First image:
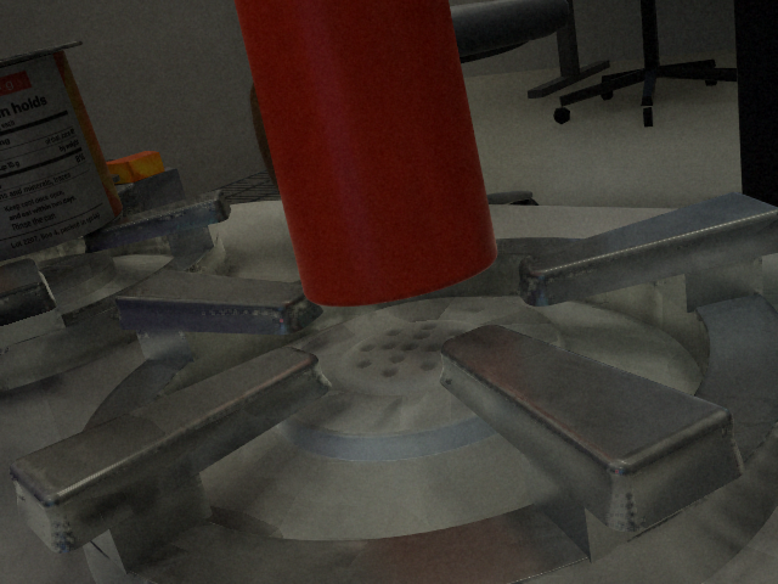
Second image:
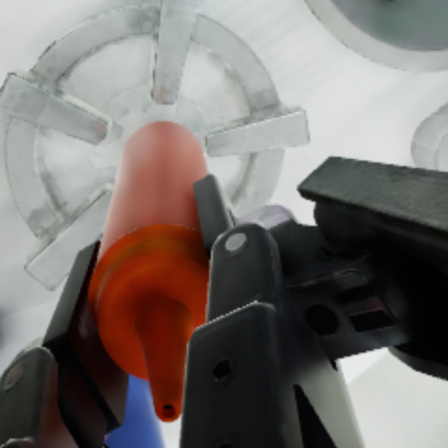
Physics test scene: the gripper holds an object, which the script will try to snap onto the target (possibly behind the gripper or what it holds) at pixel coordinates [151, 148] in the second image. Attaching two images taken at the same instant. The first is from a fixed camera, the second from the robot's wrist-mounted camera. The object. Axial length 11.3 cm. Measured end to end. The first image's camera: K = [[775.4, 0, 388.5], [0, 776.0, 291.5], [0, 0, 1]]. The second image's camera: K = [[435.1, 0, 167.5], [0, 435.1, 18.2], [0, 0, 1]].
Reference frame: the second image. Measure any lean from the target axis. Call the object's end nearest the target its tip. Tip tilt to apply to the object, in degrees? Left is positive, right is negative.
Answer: +6°
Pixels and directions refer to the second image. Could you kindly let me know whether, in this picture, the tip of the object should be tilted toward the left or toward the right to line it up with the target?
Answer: The tip should be tilted toward the left.
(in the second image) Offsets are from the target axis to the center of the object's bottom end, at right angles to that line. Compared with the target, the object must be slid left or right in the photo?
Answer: Left
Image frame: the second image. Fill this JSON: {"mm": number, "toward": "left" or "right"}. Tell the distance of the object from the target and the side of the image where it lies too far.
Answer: {"mm": 2.9, "toward": "right"}
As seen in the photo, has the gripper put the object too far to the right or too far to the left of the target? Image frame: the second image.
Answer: It has put it too far to the right.
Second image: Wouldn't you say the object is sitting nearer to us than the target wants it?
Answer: No
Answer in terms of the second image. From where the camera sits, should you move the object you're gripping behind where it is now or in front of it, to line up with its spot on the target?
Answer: In front
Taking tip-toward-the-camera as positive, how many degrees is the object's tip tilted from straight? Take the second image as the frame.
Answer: -3 degrees
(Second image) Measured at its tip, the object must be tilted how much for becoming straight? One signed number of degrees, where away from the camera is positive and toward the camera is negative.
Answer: -3°
